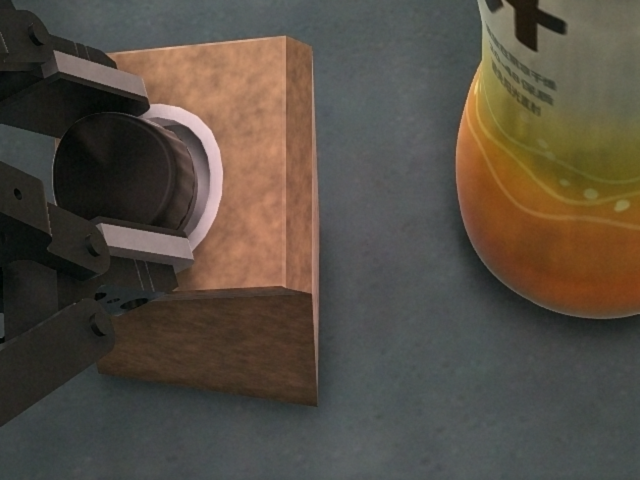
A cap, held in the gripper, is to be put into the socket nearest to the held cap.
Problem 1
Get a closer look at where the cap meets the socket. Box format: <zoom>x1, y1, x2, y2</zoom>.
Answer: <zoom>0, 20, 270, 290</zoom>
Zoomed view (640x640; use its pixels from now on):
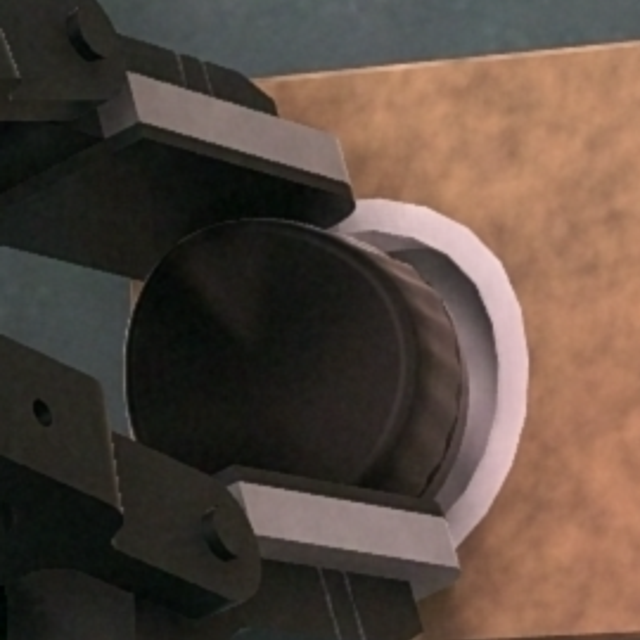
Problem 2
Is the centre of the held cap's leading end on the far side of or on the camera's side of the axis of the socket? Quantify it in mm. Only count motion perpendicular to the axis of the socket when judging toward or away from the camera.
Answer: camera's side, 1 mm
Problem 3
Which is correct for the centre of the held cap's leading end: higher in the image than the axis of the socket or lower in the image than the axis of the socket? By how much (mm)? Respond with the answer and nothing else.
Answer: lower, 2 mm
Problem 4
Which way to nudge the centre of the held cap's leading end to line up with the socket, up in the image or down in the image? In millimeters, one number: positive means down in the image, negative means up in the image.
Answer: -2
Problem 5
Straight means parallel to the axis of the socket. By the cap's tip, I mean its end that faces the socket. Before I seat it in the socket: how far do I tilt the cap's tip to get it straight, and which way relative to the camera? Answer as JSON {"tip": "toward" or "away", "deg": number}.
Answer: {"tip": "toward", "deg": 9}
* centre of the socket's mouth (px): (348, 393)
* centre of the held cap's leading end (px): (317, 404)
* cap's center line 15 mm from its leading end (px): (265, 372)
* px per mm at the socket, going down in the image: 10.4
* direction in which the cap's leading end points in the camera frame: [0.25, 0.18, 0.95]
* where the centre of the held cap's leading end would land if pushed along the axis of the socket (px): (348, 412)
